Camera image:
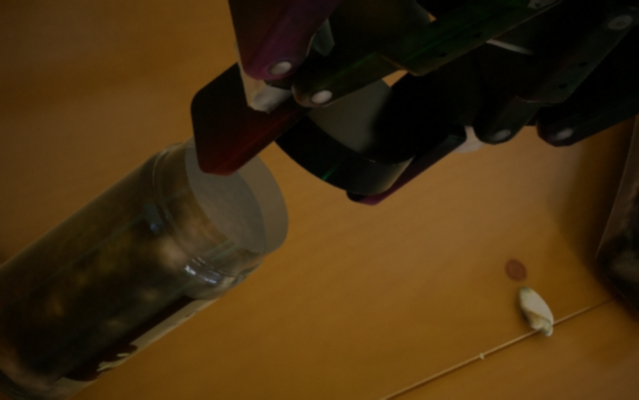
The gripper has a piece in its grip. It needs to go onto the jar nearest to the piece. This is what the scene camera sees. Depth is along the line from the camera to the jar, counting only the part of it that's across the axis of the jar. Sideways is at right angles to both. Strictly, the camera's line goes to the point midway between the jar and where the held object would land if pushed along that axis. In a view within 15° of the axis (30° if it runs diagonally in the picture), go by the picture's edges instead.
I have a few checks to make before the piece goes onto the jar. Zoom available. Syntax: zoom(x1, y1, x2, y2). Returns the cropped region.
zoom(120, 40, 460, 380)
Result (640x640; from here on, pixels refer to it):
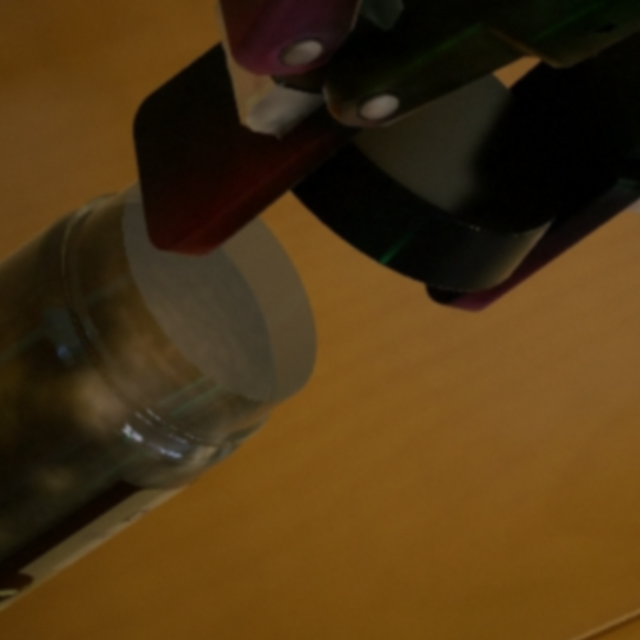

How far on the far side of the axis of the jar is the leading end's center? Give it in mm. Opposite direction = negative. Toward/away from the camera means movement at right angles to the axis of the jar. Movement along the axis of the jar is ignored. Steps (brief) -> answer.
Leading end at [380, 168], jar at [221, 283]
Gap along the axis ≈ 31.5 mm
Pushed straight on, it lands at [213, 285]
Its miss has a component of 7.7 px nearer to the camera
Scale that way ≈ 4.13 px/mm
Offset = 7.7 / 4.13 = 1.9 mm
So: -1.9

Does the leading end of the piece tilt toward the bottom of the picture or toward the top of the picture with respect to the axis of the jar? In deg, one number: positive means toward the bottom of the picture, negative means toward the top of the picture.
+14
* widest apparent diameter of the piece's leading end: 335 px
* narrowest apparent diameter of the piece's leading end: 155 px
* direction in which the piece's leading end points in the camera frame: [-0.56, 0.67, 0.48]
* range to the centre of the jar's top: 62.4 cm
